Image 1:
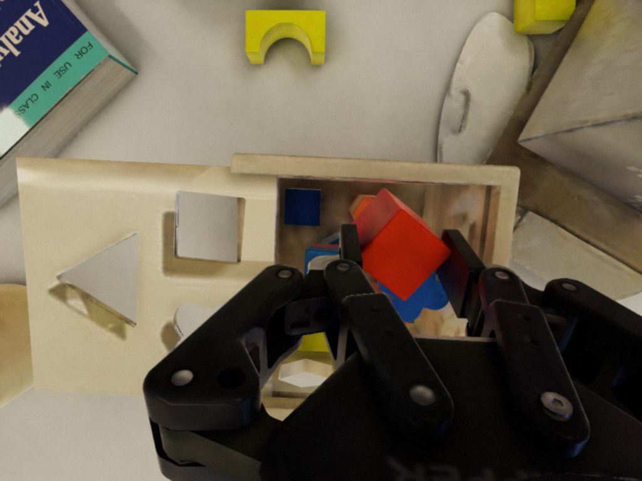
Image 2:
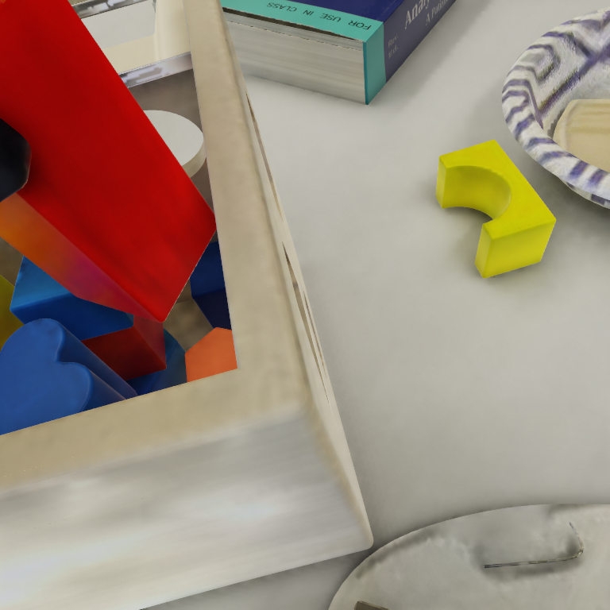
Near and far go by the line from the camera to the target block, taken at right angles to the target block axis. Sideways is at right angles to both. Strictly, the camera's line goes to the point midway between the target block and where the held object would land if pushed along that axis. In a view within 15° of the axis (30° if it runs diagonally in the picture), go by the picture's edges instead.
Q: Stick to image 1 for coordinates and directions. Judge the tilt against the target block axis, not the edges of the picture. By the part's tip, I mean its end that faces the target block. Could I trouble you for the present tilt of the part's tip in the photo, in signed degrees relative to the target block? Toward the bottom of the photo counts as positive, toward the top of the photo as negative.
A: -7°
